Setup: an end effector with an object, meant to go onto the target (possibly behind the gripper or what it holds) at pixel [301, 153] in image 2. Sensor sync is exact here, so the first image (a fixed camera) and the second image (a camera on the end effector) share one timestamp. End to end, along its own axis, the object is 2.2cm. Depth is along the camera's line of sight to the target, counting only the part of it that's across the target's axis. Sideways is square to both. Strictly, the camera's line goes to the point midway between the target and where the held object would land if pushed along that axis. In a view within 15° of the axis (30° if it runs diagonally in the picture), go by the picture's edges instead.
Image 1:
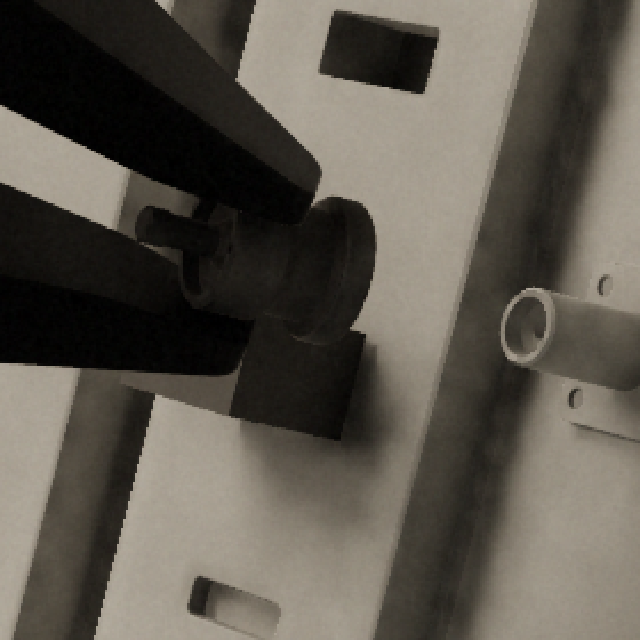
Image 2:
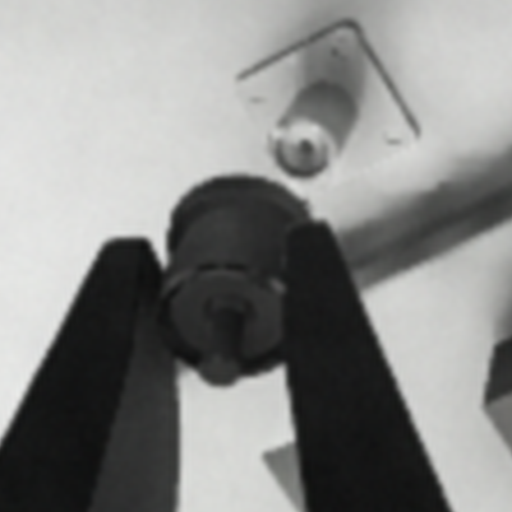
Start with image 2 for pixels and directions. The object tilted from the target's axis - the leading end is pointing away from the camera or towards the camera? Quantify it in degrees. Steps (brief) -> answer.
Leading end at [243, 233]
20 mm back along its center line: [221, 359]
If it were straight, that would be at [191, 317]
The difference has a component of 24.0 px away from the camera
At about 9.71 px/mm, that's 24.0 / 9.71 = 2.5 mm
Its tail end leans asin(2.5 / 20) = 7° that way, so its leading end points towards the camera
Answer: 7 degrees towards
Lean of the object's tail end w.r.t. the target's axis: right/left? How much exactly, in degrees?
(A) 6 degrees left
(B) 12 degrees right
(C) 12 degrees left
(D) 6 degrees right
B
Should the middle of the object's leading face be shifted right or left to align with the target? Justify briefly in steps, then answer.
Leading end at [243, 233], target at [301, 153]
Gap along the axis ≈ 25.6 mm
Pushed straight on, it lands at [294, 150]
Its miss has a component of 6.8 px left
Scale that way ≈ 8.77 px/mm
Offset = 6.8 / 8.77 = 0.8 mm
Answer: right
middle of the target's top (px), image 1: [525, 326]
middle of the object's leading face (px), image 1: [342, 274]
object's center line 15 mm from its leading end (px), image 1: [207, 239]
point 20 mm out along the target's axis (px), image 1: [379, 289]
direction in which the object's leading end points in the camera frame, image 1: [0.89, 0.20, 0.41]
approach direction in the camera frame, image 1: [0.77, 0.16, 0.62]
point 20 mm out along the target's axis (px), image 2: [263, 216]
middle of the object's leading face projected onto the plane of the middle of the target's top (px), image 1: [530, 322]
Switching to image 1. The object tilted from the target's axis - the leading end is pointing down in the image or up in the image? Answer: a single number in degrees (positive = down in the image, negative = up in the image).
0
